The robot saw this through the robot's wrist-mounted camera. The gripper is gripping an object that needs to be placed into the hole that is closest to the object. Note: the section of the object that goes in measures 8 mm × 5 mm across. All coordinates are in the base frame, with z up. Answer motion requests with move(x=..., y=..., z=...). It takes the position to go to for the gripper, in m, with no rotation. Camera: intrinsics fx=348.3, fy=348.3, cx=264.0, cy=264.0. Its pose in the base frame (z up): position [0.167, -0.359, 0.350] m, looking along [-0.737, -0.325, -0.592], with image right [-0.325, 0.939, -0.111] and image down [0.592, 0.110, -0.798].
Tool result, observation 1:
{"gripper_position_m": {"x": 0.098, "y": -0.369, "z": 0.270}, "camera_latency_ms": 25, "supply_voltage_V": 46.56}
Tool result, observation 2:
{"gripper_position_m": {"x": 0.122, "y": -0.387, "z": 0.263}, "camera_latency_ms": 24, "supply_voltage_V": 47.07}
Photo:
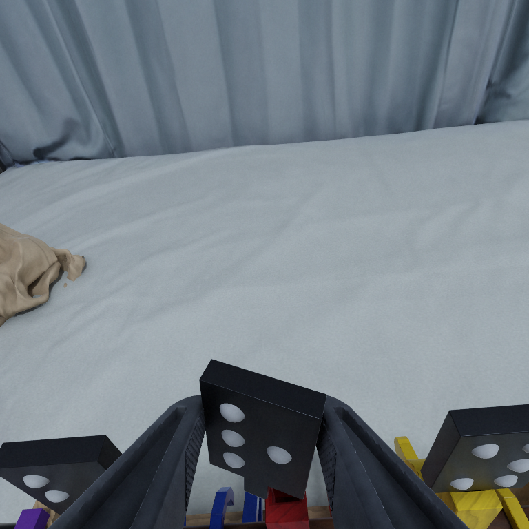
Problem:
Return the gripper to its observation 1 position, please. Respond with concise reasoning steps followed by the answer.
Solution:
Now at {"x": 0.122, "y": -0.387, "z": 0.263}
Move by {"x": -0.024, "y": 0.018, "z": 0.007}
x: 0.122 - 0.024 = 0.098
y: -0.387 + 0.018 = -0.369
z: 0.263 + 0.007 = 0.270
Final answer: move(x=0.098, y=-0.369, z=0.270)
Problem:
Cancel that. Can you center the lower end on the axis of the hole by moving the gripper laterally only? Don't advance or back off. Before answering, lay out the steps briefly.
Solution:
Now at {"x": 0.122, "y": -0.387, "z": 0.263}
Move by {"x": -0.004, "y": 0.008, "z": 0.000}
x: 0.122 - 0.004 = 0.118
y: -0.387 + 0.008 = -0.379
z: 0.263 + 0.000 = 0.263
Final answer: move(x=0.118, y=-0.379, z=0.263)
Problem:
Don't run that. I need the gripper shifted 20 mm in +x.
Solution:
move(x=0.142, y=-0.387, z=0.263)
